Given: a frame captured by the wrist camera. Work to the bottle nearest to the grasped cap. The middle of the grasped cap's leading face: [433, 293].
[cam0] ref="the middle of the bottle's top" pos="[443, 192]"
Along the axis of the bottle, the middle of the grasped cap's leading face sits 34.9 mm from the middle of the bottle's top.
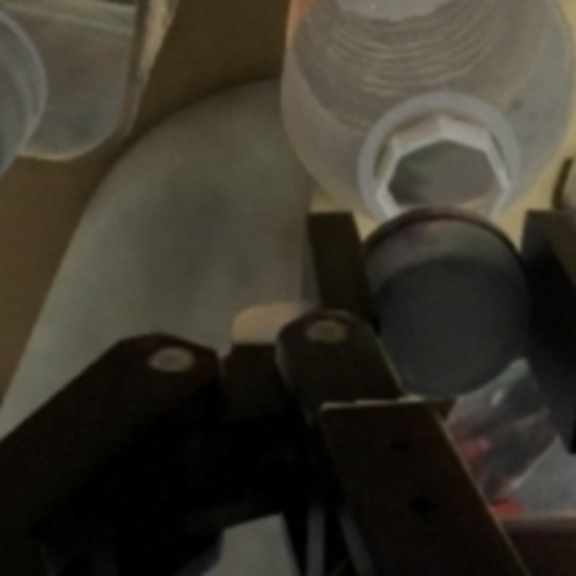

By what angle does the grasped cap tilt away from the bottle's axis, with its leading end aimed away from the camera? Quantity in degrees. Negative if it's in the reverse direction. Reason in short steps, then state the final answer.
Leading end at [433, 293]
10 mm back along its center line: [444, 324]
If it were straight, that would be at [438, 329]
The difference has a component of 3.7 px nearer to the camera
At about 5.47 px/mm, that's 3.7 / 5.47 = 0.7 mm
Its tail end leans asin(0.7 / 10) = 4° that way, so its leading end points further from the camera
=> 4
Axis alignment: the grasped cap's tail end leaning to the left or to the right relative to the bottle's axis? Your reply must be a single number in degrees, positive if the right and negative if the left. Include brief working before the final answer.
Leading end at [433, 293]
10 mm back along its center line: [444, 324]
If it were straight, that would be at [438, 329]
The difference has a component of 6.5 px to the right
At about 6.7 px/mm, that's 6.5 / 6.7 = 1.0 mm
Its tail end leans asin(1.0 / 10) = 6° that way, so its leading end points to the left
=> 6
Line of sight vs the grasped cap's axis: 29°
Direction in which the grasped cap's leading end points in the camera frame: [-0.05, -0.46, 0.88]
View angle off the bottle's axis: 28°
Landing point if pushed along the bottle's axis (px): [418, 192]
